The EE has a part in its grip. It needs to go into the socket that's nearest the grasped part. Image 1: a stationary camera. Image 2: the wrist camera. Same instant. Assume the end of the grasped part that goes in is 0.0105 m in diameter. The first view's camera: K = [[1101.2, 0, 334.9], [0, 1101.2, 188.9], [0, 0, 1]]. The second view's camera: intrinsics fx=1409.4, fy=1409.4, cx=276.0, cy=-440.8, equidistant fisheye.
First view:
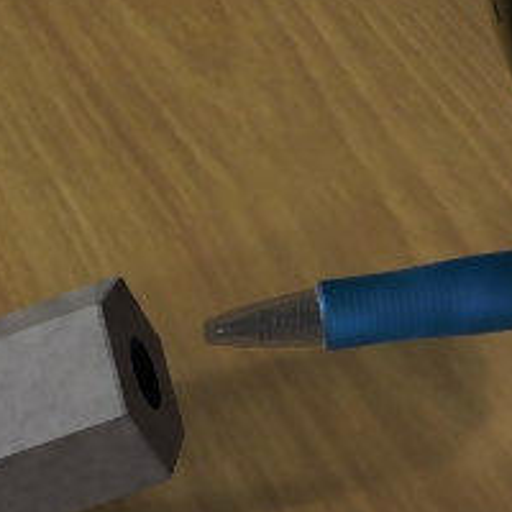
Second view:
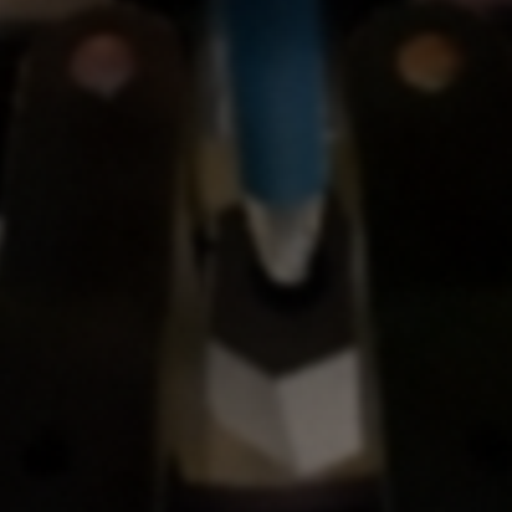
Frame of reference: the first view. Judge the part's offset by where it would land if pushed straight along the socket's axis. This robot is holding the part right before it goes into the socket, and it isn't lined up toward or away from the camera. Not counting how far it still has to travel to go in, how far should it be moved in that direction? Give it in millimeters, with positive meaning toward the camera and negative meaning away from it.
-4.2 mm
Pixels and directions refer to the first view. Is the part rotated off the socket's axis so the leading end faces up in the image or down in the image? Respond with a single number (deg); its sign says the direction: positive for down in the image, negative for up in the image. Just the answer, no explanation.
-11.8
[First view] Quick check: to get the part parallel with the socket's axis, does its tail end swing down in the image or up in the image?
Up
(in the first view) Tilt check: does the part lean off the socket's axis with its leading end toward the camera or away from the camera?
Toward
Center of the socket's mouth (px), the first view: (145, 372)
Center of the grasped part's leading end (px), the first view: (203, 332)
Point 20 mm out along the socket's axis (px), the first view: (274, 327)
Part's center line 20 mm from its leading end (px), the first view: (342, 314)
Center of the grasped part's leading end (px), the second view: (287, 272)
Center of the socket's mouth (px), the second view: (290, 274)
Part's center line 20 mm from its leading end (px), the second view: (283, 160)
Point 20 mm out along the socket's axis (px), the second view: (276, 203)
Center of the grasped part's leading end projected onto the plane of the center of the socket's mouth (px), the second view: (294, 307)
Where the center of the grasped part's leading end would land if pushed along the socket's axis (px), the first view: (132, 357)
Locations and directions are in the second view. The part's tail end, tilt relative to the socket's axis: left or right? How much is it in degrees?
5.9° right
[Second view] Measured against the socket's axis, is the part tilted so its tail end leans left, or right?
Right
